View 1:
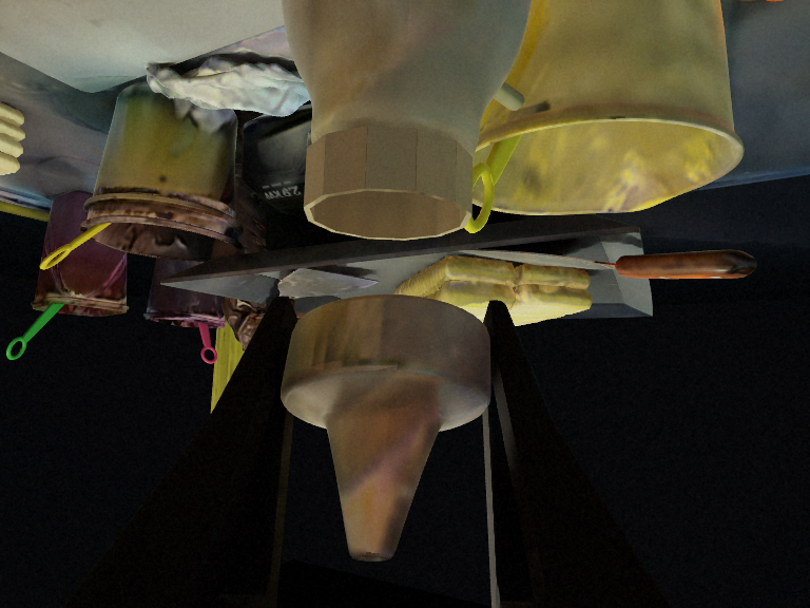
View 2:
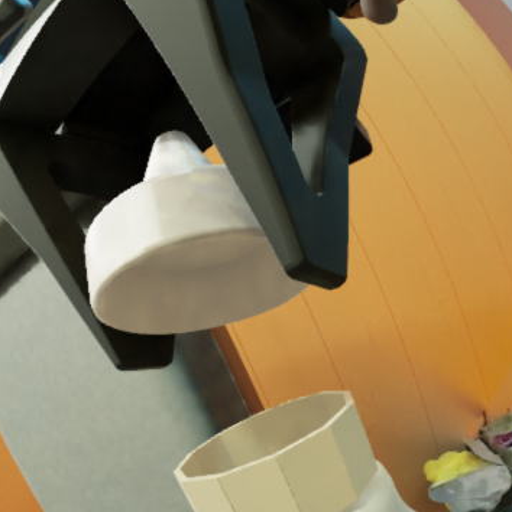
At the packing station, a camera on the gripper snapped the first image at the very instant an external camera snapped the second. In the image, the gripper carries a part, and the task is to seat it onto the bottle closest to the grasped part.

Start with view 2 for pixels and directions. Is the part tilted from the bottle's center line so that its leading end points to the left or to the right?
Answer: Left
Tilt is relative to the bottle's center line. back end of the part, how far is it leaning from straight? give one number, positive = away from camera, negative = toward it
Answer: +17°
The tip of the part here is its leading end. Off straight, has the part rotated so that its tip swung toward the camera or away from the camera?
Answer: Toward the camera
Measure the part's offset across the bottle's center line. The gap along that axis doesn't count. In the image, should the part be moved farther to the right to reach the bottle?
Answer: No
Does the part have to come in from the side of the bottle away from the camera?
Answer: No
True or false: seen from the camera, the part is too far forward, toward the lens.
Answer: True
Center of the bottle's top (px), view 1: (387, 217)
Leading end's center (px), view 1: (390, 338)
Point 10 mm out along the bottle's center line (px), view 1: (386, 259)
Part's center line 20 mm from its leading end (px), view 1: (388, 423)
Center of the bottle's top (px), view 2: (261, 430)
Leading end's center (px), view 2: (206, 297)
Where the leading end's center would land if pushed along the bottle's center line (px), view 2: (268, 429)
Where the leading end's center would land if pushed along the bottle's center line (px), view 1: (394, 217)
